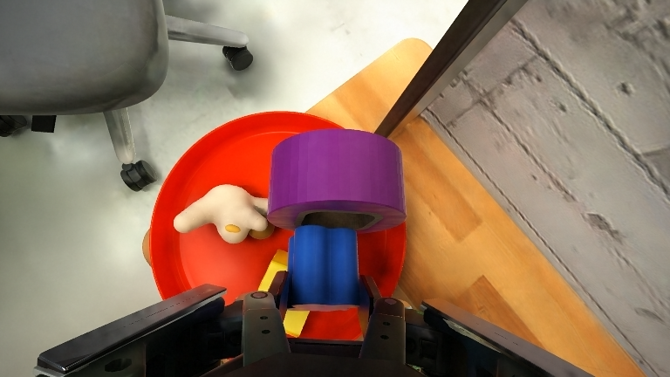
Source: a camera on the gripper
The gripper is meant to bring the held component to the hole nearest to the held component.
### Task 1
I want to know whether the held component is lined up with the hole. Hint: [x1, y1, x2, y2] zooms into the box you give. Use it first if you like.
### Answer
[220, 170, 390, 340]
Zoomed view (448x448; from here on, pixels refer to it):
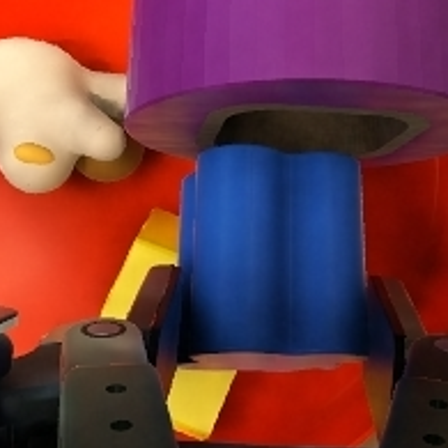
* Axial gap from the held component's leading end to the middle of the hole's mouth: 0.0051 m
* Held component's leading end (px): (269, 173)
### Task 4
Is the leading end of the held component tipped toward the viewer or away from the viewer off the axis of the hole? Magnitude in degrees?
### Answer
Away, 7 degrees
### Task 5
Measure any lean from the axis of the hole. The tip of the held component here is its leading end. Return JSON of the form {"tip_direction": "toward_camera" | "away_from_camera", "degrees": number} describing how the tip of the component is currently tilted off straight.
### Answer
{"tip_direction": "away_from_camera", "degrees": 7}
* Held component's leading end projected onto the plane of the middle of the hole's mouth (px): (269, 150)
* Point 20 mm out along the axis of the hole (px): (308, 232)
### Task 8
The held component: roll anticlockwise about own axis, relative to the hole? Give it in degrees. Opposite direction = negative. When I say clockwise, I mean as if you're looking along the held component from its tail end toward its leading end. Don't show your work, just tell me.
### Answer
-6
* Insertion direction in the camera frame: [0.00, -0.94, 0.33]
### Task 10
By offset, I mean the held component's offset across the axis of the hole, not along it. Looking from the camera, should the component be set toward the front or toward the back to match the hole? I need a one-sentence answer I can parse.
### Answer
It should be set toward the front.
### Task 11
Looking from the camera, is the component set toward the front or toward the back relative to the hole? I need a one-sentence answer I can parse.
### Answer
It is set toward the back.
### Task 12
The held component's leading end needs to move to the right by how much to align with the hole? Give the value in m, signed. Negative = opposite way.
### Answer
+0.0083
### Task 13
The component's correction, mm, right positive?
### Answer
8.3 mm
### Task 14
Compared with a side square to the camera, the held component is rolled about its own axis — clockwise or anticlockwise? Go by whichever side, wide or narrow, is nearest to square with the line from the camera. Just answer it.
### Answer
Clockwise
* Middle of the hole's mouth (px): (307, 135)
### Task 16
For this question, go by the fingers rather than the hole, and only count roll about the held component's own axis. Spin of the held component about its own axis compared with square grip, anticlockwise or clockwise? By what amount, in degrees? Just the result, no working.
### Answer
Clockwise, 15 degrees
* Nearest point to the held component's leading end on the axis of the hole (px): (307, 159)
